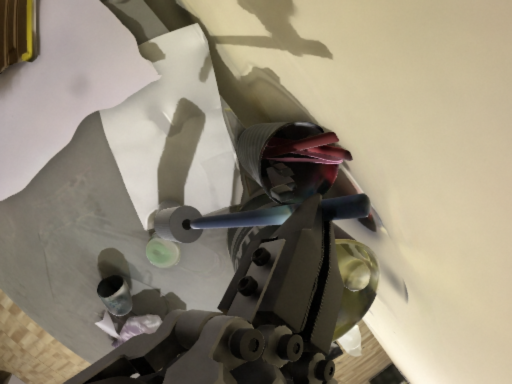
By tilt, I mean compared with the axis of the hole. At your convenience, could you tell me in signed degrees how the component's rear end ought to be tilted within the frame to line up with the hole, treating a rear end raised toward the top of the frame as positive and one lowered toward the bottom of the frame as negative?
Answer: -2°

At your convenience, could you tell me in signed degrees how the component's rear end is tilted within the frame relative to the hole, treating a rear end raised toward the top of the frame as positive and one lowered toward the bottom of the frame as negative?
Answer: +2°

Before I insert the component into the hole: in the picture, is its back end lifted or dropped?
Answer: Lifted

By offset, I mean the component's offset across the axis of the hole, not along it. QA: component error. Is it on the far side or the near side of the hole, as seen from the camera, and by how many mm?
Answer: Near side, 2.1 mm

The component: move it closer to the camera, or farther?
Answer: Farther

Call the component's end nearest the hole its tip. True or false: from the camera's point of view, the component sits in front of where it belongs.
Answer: True
